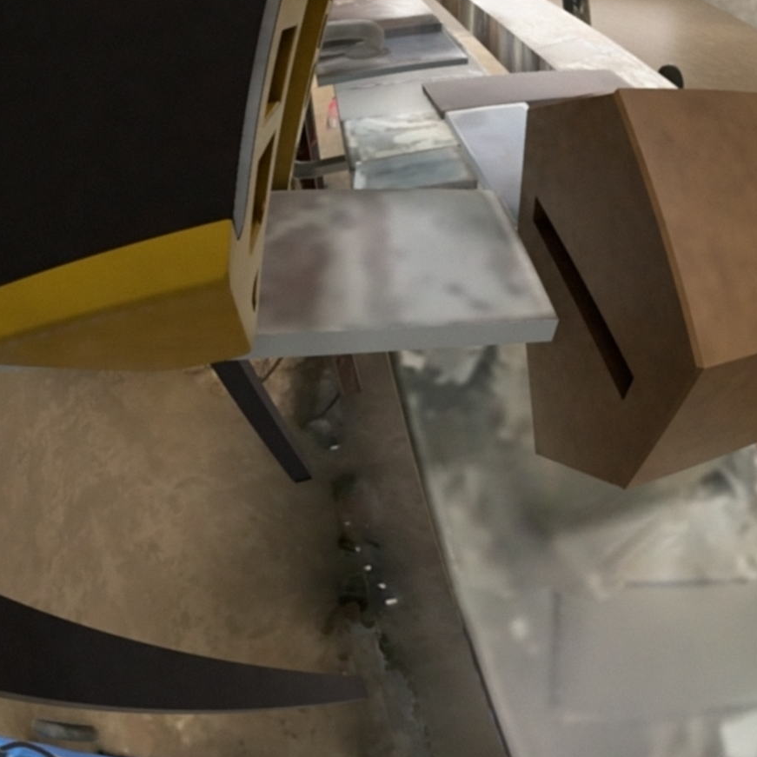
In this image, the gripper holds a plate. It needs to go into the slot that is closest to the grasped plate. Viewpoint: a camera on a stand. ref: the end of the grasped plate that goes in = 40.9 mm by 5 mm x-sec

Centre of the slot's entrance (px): (575, 284)
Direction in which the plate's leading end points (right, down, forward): [0.96, -0.05, 0.27]
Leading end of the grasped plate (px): (522, 254)
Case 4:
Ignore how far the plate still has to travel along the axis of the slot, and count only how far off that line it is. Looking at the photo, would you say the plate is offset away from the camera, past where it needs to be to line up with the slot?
Yes
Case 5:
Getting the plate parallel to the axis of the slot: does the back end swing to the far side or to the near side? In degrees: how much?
5.2 degrees to the far side
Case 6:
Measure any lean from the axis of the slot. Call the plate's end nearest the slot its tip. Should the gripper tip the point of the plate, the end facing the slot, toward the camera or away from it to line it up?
Toward the camera
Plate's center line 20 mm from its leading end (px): (413, 255)
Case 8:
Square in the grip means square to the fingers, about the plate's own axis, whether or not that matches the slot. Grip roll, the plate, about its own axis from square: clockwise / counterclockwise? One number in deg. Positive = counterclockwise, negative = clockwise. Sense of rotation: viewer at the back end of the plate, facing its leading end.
-7.4
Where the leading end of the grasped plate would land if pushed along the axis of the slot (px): (546, 250)
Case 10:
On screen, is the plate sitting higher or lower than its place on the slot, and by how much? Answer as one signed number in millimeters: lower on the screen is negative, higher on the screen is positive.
+7 mm
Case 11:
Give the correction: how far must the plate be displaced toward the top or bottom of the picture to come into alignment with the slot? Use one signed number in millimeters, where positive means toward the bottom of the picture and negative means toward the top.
+7 mm
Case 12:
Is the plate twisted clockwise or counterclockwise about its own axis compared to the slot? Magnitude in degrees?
5.9 degrees counterclockwise
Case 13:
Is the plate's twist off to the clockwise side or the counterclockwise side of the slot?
counterclockwise
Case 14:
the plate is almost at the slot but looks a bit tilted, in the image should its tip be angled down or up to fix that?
its tip should be angled up.
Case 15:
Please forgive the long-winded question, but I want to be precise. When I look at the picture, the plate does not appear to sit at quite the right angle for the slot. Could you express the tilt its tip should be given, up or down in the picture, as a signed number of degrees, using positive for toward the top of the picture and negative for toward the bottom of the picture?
+8.2°
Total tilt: 9.7 degrees
